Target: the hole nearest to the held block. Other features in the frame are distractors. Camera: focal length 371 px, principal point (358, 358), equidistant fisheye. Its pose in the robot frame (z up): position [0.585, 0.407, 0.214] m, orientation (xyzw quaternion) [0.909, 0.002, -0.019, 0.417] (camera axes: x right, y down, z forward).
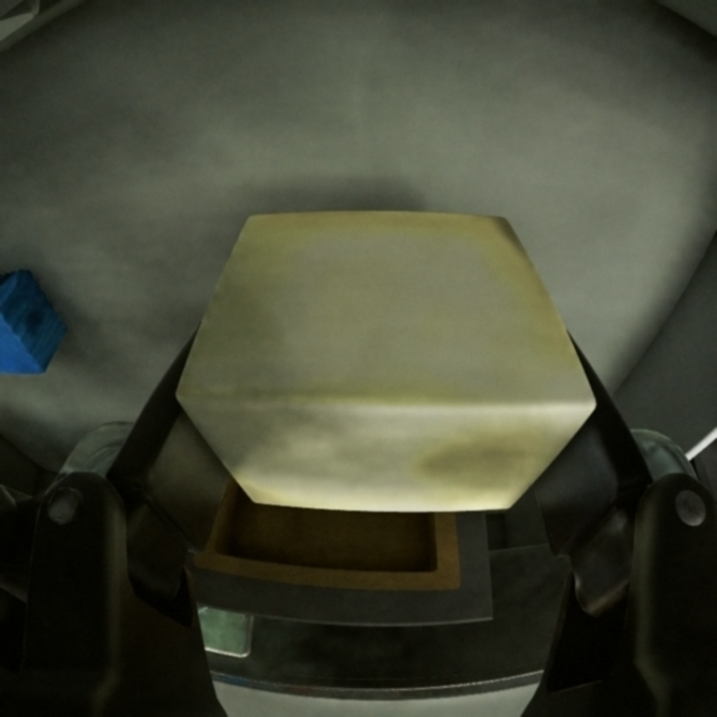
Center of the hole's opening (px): (326, 480)
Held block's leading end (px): (380, 416)
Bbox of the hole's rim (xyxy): [210, 400, 437, 571]
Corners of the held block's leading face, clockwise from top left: (279, 340), (478, 342), (510, 509), (247, 507)
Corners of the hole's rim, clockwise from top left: (243, 400), (427, 406), (437, 571), (210, 556)
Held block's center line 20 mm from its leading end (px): (383, 360)
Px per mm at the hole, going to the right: 3.7
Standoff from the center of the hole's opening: 21.6 mm
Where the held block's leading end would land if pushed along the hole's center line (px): (377, 457)
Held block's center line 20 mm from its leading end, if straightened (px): (384, 359)
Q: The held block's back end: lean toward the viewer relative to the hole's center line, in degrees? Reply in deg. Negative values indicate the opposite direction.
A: 1
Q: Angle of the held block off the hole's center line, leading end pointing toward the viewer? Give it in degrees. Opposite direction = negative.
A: -1
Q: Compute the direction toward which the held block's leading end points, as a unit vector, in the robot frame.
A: [0.01, -1.00, -0.02]
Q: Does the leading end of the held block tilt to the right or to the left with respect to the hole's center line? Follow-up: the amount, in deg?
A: 1° right
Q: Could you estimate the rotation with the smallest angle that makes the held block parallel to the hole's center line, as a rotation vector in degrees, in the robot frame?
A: [-1, 0, -1]
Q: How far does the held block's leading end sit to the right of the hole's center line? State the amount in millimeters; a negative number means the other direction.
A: 14.2
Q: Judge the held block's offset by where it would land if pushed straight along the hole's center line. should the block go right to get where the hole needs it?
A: no
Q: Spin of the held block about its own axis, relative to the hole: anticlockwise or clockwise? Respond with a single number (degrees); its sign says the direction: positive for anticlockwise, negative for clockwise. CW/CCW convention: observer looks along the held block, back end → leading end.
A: 0
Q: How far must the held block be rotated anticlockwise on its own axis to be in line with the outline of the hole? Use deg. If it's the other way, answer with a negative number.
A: 0
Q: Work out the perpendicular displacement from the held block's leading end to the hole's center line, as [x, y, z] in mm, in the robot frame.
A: [-13.5, 0.0, 7.3]
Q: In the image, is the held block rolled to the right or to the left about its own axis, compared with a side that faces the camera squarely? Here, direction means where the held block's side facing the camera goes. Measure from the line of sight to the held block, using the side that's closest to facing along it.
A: Right
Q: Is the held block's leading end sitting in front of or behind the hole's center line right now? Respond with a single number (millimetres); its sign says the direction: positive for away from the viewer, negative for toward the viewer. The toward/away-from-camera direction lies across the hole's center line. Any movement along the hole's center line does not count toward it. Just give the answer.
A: 5.8
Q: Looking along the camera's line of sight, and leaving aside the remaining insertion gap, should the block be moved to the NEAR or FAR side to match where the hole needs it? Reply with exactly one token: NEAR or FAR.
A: NEAR
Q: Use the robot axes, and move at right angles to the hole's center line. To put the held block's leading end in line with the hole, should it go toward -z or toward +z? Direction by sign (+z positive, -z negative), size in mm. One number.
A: 7.3
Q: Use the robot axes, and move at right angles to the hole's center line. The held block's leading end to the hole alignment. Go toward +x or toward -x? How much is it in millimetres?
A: 13.5 mm -x
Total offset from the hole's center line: 15.3 mm
